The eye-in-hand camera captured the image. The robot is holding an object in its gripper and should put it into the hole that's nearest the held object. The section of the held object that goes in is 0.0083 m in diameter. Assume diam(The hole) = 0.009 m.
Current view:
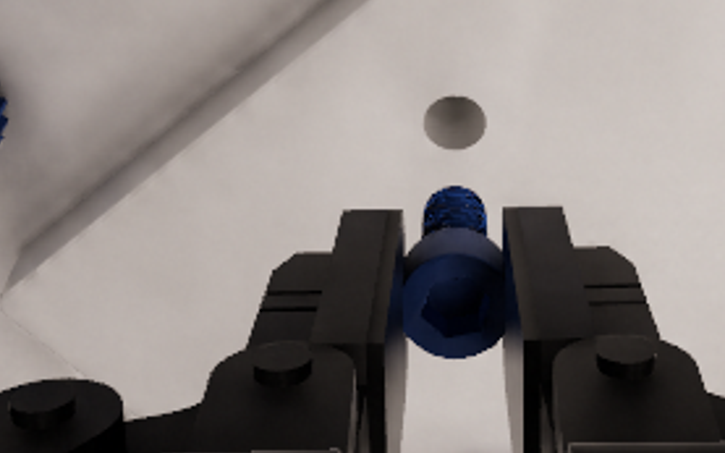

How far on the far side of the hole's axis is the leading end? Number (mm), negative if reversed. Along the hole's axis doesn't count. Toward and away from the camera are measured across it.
0.2
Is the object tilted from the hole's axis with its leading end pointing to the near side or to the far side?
far side
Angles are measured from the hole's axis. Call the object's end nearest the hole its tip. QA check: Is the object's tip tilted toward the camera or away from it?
The tip is tilted 12.5° away from the camera.
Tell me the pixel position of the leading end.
[454, 214]
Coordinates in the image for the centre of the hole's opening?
[454, 123]
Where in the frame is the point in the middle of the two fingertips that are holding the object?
[454, 313]
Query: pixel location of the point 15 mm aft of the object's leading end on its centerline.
[453, 260]
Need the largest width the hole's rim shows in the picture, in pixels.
62
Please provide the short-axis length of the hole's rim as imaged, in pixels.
53
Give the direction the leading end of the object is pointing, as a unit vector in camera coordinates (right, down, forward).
[-0.02, -0.25, 0.97]
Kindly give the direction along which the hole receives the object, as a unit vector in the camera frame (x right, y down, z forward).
[-0.02, -0.46, 0.89]
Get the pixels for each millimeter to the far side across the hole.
6.0
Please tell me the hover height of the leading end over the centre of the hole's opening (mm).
23.1
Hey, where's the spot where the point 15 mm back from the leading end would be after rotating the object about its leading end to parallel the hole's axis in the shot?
[454, 284]
